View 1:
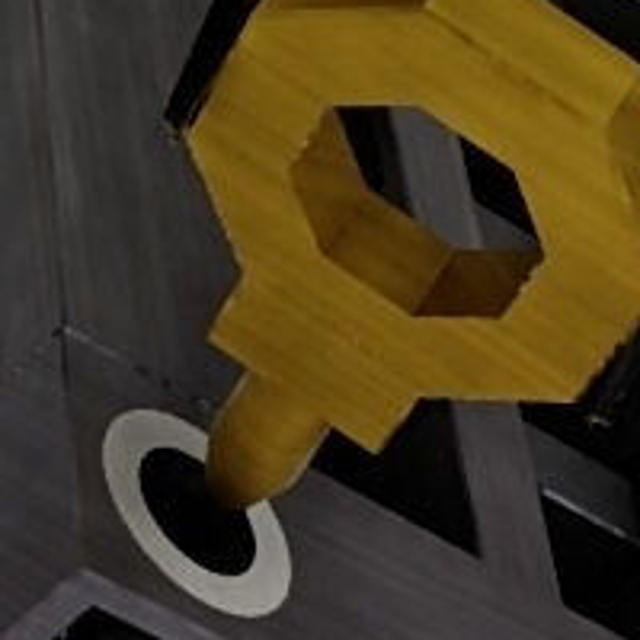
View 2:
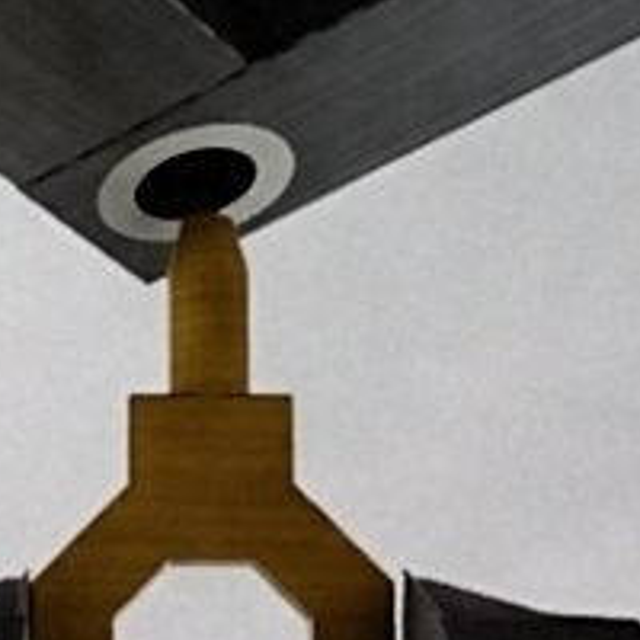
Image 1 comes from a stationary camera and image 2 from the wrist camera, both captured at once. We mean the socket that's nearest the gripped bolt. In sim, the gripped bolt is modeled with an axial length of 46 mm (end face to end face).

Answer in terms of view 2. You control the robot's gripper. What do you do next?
Swing the gripped bolt's back end 15 deg to the right and 19 deg toward the viewer, pivoting on its leading end. Then push it straight in.
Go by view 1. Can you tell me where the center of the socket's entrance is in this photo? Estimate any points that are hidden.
(197, 511)
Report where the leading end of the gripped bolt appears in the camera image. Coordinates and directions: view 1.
(232, 484)
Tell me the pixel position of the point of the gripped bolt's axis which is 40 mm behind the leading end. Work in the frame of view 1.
(492, 98)
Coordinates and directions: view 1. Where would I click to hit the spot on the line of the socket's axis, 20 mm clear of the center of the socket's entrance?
(419, 318)
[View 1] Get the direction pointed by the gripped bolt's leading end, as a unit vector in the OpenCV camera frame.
[-0.34, 0.62, 0.71]
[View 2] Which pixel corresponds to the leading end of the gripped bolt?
(207, 215)
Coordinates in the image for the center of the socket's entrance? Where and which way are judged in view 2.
(195, 183)
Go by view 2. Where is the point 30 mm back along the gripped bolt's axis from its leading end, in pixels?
(211, 626)
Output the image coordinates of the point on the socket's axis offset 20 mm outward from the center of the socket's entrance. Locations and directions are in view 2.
(262, 414)
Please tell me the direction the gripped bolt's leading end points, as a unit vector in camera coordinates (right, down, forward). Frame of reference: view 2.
[0.00, -0.97, 0.22]
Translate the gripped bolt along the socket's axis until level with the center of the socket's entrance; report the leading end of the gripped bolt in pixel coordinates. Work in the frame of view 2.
(198, 182)
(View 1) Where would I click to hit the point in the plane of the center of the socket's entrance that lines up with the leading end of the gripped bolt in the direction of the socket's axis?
(200, 512)
